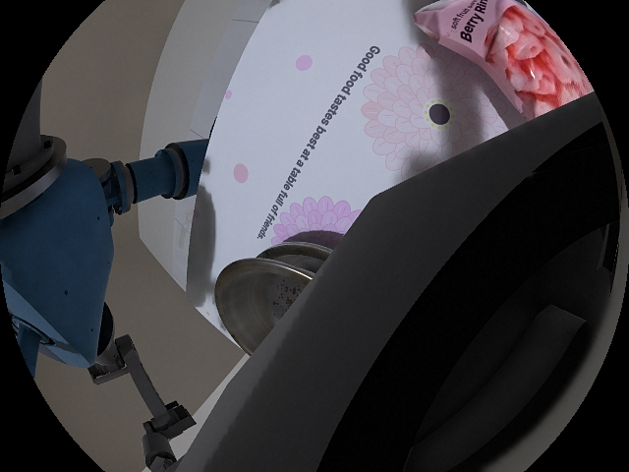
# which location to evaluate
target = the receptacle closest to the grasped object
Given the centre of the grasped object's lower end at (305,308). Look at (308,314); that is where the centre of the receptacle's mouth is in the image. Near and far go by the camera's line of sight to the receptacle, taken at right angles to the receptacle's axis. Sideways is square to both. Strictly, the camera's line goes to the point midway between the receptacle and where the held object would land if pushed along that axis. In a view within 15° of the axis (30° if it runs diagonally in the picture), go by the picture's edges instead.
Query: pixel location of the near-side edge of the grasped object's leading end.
(322,280)
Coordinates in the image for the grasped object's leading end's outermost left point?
(269,285)
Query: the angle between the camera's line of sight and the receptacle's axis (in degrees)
49.8 degrees
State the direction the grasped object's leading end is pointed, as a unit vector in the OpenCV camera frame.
[0.38, -0.38, 0.85]
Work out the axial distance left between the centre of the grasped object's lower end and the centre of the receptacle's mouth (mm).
1 mm
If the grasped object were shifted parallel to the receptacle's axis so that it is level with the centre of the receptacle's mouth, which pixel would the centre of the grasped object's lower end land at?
(305,308)
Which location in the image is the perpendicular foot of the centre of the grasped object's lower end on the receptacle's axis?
(308,315)
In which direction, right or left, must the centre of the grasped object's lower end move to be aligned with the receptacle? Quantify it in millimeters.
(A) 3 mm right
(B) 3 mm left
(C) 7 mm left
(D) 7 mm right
D
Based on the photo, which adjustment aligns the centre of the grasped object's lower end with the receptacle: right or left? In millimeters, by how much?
Right, 7 mm
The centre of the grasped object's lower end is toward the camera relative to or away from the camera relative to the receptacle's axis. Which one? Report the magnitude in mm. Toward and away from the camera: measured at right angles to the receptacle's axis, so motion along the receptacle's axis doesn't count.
Toward, 7 mm
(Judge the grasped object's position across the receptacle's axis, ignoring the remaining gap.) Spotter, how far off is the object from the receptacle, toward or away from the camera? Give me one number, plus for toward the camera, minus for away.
+7 mm
